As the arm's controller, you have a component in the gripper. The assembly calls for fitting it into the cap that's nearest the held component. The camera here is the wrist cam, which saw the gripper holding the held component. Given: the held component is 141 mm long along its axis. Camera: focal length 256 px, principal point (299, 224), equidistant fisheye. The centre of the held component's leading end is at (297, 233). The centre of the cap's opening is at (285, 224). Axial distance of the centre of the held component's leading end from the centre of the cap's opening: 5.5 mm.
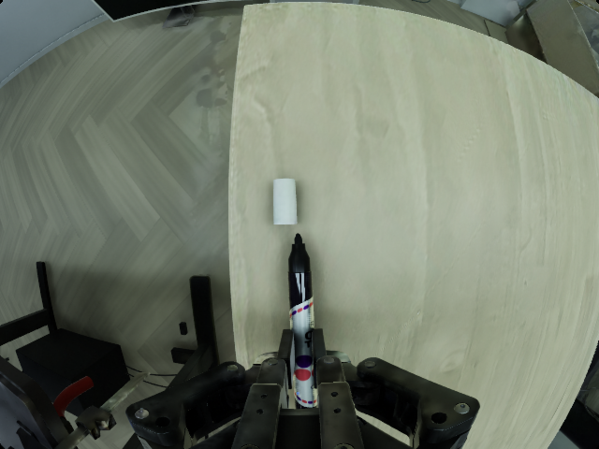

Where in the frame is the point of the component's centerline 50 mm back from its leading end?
(301, 313)
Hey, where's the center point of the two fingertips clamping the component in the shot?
(303, 342)
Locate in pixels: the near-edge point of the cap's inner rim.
(285, 224)
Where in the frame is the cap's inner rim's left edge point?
(274, 224)
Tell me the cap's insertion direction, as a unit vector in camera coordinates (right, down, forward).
[-0.03, -1.00, -0.03]
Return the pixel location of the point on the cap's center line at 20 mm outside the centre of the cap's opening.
(286, 256)
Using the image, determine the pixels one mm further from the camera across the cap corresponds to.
0.1
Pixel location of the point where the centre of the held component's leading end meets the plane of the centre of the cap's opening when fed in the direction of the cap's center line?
(297, 223)
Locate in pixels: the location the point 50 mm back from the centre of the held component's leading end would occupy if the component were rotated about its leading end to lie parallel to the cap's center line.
(300, 311)
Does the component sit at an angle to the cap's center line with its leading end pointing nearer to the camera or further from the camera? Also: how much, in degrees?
Further, 5 deg
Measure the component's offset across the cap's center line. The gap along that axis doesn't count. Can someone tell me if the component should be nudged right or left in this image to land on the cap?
It should be nudged left.
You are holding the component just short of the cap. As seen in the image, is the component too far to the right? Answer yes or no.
Yes
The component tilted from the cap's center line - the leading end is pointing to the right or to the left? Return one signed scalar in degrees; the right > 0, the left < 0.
-1
